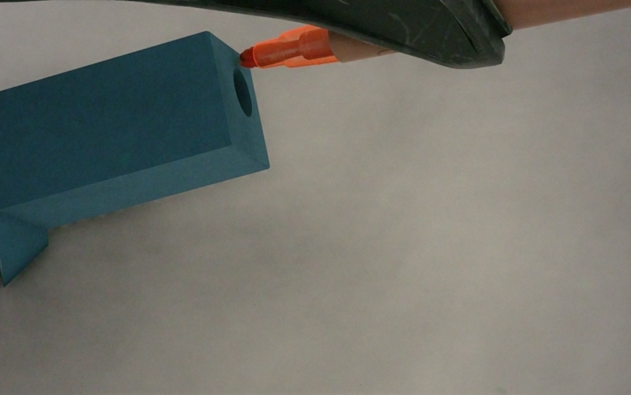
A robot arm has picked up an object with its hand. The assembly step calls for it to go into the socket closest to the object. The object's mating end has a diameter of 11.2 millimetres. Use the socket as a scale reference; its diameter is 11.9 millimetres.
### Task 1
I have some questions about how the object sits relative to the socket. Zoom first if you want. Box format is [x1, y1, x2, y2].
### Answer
[180, 0, 380, 200]
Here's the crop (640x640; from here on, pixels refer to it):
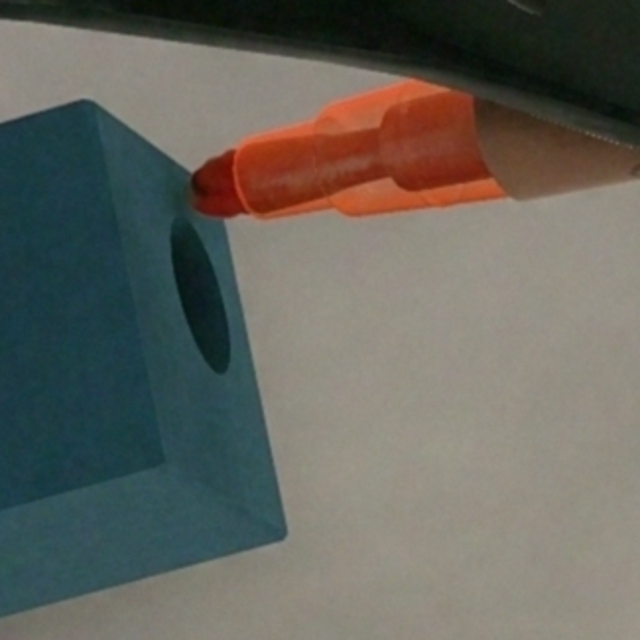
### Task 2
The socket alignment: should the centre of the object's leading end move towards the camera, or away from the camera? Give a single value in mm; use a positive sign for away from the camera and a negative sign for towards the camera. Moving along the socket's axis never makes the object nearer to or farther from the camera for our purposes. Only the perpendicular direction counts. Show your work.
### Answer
Leading end at (186, 195), socket at (200, 295)
Gap along the axis ≈ 0.6 mm
Pushed straight in, it lands at (178, 198)
Its miss has a component of 5.2 px away from the camera
Scale that way ≈ 3.5 px/mm
Offset = 5.2 / 3.5 = 1.5 mm
Answer: -1.5
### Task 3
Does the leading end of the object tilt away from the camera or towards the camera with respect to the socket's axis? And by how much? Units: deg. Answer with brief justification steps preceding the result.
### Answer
If it were straight, the object would be seen about 75° from end-on
It's seen about 60° from end-on
Its back end leans 75 - 60 = 15° towards the camera, so its leading end points away from the camera
Answer: Away, 15°
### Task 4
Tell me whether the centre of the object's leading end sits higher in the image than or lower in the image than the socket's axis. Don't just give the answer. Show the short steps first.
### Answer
Leading end at (186, 195), socket at (200, 295)
Gap along the axis ≈ 0.6 mm
Pushed straight in, it lands at (178, 198)
Its miss has a component of 99.5 px up in the image
Scale that way ≈ 13.91 px/mm
Offset = 99.5 / 13.91 = 7.2 mm
Answer: Higher
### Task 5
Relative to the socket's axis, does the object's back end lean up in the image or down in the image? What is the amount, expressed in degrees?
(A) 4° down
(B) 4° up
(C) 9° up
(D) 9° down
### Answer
A
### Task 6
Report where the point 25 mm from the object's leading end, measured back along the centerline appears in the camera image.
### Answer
(488, 132)
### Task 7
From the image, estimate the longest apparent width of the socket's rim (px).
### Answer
164 px
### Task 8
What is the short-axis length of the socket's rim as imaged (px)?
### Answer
41 px
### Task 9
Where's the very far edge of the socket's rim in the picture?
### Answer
(220, 289)
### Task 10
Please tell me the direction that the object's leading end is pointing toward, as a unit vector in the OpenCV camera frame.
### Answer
[-0.87, 0.15, 0.47]
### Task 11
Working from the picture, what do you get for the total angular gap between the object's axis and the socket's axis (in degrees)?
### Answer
16°
